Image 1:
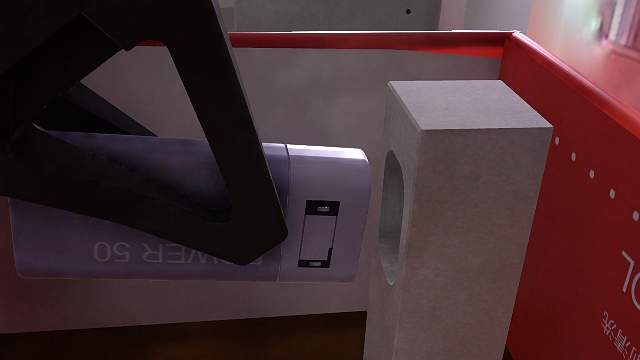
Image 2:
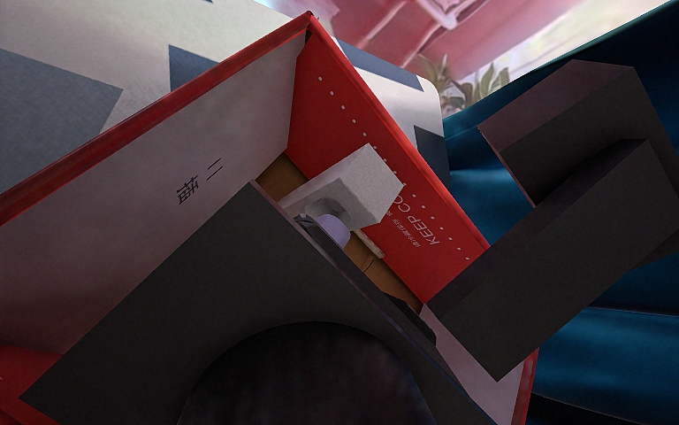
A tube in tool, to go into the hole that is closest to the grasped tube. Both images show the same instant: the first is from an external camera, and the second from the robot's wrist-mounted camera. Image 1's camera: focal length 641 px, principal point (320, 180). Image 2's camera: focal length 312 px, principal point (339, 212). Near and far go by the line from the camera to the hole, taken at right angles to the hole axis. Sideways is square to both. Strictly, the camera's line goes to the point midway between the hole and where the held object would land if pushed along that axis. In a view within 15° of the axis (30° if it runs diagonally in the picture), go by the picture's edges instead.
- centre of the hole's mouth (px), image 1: (390, 218)
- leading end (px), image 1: (356, 216)
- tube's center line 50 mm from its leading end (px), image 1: (162, 209)
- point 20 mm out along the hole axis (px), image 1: (318, 221)
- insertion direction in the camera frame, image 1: [0.99, -0.03, 0.13]
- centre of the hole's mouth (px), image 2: (326, 214)
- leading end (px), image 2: (325, 231)
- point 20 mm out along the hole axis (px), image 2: (308, 237)
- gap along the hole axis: 11 mm
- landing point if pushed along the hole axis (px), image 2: (335, 218)
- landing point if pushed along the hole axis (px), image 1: (395, 215)

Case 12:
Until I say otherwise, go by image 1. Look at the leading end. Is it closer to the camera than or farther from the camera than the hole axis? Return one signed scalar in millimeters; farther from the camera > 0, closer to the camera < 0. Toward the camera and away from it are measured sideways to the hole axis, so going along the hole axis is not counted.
-6

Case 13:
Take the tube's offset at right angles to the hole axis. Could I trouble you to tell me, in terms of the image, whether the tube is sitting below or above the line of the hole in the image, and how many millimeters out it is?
Above, 1 mm

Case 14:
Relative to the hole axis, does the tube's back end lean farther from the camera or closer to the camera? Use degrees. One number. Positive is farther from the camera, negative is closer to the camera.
-4

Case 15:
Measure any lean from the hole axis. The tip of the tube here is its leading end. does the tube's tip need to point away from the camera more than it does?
no

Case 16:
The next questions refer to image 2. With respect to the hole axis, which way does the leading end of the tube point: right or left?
left

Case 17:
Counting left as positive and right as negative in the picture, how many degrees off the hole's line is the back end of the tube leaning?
-2°
